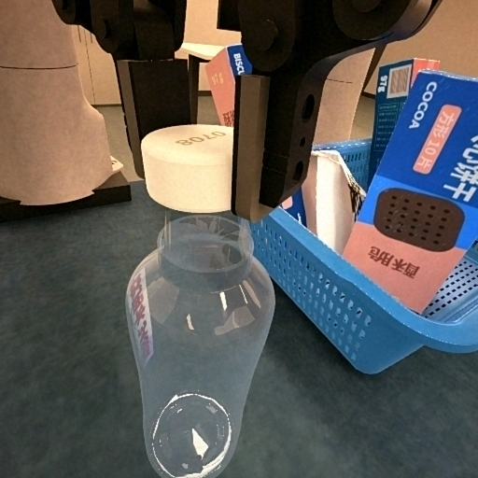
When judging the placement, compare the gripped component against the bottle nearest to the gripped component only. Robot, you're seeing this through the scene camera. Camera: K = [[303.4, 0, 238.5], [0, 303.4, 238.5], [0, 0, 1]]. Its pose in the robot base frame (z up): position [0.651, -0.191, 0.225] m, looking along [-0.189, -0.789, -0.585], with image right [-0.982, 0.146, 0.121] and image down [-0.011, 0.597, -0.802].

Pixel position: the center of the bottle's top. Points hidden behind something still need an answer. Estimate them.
(208, 221)
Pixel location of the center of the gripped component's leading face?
(203, 188)
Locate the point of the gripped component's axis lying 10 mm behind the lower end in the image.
(202, 159)
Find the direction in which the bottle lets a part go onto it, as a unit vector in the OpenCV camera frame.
[-0.12, 0.80, 0.58]
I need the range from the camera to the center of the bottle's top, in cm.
10.4 cm
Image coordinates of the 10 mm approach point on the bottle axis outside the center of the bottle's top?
(209, 195)
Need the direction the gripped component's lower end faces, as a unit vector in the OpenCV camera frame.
[-0.04, 0.83, 0.56]
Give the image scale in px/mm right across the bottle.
3.0
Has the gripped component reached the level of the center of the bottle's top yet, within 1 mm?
no
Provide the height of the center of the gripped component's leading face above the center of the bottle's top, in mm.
10.1
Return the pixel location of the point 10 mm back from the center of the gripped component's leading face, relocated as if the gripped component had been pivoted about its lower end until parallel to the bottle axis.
(205, 159)
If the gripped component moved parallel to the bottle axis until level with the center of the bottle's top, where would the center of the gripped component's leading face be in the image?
(202, 214)
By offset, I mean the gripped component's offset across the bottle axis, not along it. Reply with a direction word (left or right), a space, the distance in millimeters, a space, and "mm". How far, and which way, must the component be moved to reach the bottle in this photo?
right 2.2 mm
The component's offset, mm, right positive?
-2.2 mm
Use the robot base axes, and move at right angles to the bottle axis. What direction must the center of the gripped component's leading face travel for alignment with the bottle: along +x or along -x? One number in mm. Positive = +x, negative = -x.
-1.7
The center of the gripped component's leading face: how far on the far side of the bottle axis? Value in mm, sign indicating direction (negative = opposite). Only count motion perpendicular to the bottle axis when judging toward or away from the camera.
4.5
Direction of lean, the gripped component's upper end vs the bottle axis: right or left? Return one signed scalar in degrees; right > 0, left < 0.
-5
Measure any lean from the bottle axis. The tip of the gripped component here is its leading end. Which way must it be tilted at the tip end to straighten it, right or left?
left
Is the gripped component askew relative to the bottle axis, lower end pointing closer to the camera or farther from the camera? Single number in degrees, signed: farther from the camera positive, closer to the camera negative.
-2
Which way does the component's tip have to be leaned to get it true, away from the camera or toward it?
Away
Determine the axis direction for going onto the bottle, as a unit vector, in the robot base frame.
[0.00, 0.00, -1.00]
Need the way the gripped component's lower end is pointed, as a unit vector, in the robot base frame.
[-0.08, 0.05, -1.00]
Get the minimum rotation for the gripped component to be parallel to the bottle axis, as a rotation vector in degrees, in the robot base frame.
[-3, -4, 0]
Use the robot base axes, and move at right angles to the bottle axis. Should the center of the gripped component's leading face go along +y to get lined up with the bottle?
yes
